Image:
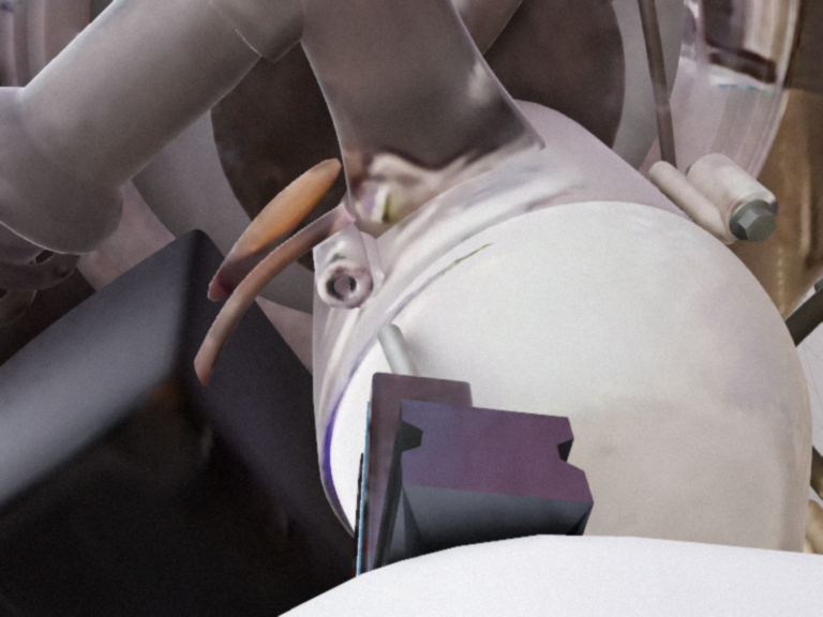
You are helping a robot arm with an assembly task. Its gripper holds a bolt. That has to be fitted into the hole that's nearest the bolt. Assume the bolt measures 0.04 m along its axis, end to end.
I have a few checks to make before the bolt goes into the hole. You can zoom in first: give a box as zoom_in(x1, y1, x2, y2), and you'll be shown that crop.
zoom_in(300, 240, 450, 390)
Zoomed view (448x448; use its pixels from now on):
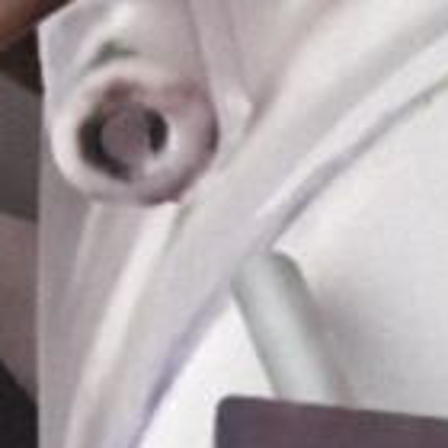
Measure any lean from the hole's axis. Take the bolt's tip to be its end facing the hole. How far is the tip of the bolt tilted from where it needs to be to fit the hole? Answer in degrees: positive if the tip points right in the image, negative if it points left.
-7°
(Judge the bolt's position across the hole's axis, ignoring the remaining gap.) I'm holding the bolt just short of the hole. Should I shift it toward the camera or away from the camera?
I should shift it toward the camera.
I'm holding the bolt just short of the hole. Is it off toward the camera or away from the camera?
It's off away from the camera.
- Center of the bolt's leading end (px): (264, 277)
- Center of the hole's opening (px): (136, 141)
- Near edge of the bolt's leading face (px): (259, 247)
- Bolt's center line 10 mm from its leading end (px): (295, 348)
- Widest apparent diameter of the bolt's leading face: 74 px
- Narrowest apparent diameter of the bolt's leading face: 58 px
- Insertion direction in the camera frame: [-0.15, -0.55, 0.82]
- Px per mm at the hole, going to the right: 11.4
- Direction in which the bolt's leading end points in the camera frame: [-0.27, -0.53, 0.81]
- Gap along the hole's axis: 22.0 mm
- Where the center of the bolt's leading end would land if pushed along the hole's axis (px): (232, 135)
